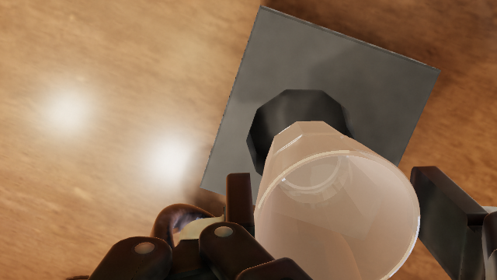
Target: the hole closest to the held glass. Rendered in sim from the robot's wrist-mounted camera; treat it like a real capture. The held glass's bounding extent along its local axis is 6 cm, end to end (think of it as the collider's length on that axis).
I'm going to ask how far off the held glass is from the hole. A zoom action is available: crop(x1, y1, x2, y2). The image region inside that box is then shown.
crop(200, 30, 450, 280)
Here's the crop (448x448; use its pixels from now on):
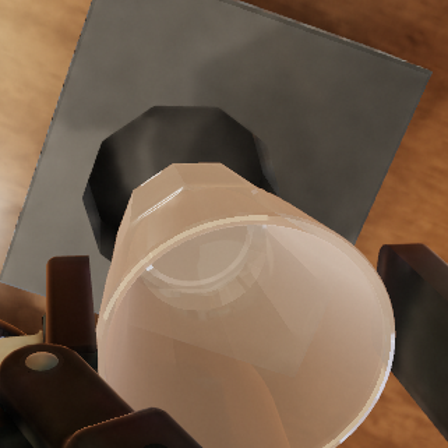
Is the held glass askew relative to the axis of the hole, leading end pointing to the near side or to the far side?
near side
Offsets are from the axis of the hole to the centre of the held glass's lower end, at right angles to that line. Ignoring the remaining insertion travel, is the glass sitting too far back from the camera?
Yes.
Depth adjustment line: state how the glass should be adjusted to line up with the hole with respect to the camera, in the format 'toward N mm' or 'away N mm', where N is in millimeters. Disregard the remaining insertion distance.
toward 6.6 mm
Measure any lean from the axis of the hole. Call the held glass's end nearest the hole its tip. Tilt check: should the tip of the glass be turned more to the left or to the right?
right
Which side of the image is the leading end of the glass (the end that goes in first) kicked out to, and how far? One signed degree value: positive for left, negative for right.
2.6°
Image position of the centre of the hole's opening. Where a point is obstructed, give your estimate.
(181, 200)
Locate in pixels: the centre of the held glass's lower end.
(192, 229)
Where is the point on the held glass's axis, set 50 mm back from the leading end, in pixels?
(234, 330)
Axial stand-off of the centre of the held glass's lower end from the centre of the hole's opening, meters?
0.0040 m
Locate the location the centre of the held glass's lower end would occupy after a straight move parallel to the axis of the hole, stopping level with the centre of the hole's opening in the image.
(190, 224)
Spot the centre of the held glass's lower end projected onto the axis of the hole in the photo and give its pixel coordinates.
(183, 204)
